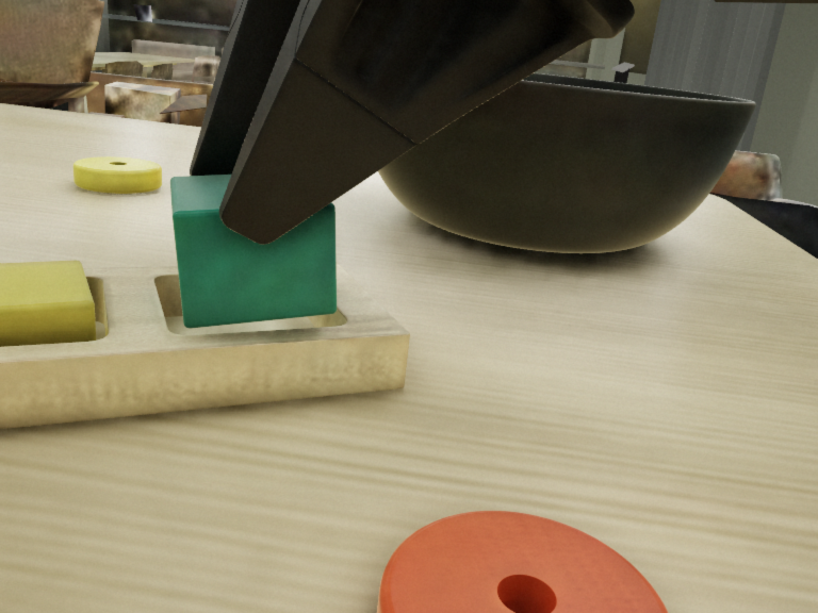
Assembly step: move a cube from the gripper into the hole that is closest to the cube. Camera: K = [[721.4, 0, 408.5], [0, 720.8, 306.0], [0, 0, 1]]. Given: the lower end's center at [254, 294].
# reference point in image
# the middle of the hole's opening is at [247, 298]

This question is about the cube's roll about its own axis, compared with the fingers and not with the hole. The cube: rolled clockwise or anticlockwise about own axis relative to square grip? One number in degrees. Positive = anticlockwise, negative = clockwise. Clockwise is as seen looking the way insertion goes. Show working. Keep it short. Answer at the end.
Across its lower end, its midline runs from [181, 301] to [322, 288]
Square in the fingers, that would run from [182, 303] to [320, 285]
So it's rolled about 6° clockwise
Final answer: -6
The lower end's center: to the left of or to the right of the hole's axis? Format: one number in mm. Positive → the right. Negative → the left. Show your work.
Lower end at [254, 294], hole at [247, 298]
Gap along the axis ≈ 2.9 mm
Pushed straight in, it lands at [253, 306]
Its miss has a component of 6.9 px to the right
Scale that way ≈ 4.36 px/mm
Offset = 6.9 / 4.36 = 1.6 mm
Final answer: 1.6
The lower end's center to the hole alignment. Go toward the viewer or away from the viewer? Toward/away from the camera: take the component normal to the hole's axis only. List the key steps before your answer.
Lower end at [254, 294], hole at [247, 298]
Gap along the axis ≈ 2.9 mm
Pushed straight in, it lands at [253, 306]
Its miss has a component of 7.5 px toward the viewer
Scale that way ≈ 1.48 px/mm
Offset = 7.5 / 1.48 = 5.1 mm
Final answer: away
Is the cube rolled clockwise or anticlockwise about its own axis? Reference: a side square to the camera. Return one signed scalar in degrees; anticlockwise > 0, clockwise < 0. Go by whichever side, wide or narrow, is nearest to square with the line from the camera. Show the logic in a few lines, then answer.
Across its lower end, its midline runs from [181, 301] to [322, 288]
Square to the camera, that would run from [182, 298] to [323, 290]
So it's rolled about 5° anticlockwise
Final answer: 5
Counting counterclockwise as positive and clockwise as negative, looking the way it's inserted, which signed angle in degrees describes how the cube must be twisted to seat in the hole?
5°
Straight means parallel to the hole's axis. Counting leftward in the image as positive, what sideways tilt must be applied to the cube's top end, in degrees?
-5°
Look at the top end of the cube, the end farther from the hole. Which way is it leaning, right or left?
Left
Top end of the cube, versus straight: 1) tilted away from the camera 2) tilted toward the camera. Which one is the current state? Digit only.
2
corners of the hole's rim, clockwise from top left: [152, 274], [305, 270], [352, 325], [169, 336]
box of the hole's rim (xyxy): [152, 270, 352, 336]
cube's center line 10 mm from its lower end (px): [251, 253]
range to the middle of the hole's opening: 17.6 cm
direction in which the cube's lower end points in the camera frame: [-0.02, 0.92, 0.38]
